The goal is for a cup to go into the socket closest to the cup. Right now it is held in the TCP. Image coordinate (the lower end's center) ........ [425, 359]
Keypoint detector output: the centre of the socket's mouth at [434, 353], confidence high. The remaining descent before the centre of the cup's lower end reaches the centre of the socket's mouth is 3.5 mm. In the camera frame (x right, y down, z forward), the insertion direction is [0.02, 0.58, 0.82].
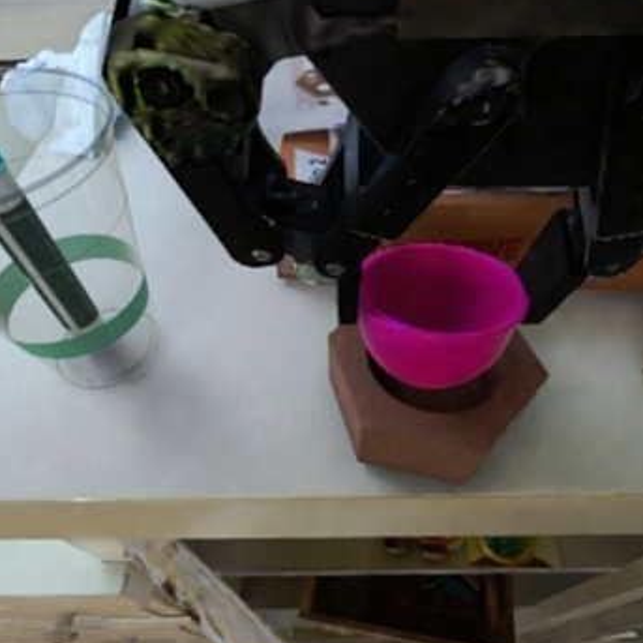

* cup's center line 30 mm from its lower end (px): [437, 295]
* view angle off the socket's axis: 38°
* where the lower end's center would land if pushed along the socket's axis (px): [424, 364]
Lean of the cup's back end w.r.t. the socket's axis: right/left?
left
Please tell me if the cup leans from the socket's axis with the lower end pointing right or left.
right
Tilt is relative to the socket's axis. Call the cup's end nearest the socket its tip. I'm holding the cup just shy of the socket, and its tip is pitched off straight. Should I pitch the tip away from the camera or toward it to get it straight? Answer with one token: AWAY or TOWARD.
AWAY
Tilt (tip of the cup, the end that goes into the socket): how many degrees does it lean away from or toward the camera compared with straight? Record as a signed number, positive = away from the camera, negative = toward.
-12°
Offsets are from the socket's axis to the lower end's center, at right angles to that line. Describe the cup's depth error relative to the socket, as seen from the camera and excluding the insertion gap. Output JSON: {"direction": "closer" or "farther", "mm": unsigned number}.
{"direction": "closer", "mm": 6.7}
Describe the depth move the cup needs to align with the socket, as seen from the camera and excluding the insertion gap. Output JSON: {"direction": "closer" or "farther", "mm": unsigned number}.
{"direction": "farther", "mm": 6.7}
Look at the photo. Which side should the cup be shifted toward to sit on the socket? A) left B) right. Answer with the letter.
B
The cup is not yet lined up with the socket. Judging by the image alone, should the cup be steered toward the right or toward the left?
Toward the right
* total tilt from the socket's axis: 12°
